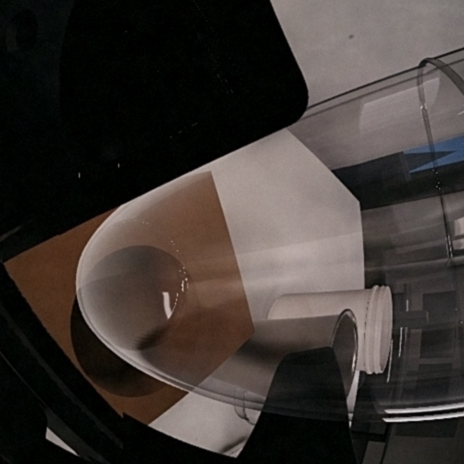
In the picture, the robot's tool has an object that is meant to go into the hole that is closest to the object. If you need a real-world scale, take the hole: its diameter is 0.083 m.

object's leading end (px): (135, 285)
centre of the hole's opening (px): (145, 323)
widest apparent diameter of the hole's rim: 153 px
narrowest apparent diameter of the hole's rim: 129 px
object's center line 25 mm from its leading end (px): (169, 282)
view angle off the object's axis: 35°
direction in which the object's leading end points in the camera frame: [-0.67, 0.21, 0.71]
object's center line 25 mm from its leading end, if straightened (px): (167, 286)
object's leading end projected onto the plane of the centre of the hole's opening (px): (129, 284)
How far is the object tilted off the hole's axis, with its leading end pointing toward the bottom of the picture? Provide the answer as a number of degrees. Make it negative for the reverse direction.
4
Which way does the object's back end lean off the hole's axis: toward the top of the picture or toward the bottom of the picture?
up
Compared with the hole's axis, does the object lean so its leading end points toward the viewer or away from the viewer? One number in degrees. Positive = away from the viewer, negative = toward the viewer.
-2
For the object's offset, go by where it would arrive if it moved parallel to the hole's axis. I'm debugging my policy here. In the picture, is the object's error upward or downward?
Upward
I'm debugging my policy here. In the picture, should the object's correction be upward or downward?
Downward
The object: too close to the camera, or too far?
Too close
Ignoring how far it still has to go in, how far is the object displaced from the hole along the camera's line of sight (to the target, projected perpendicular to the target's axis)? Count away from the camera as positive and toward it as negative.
-13 mm
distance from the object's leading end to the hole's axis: 23 mm
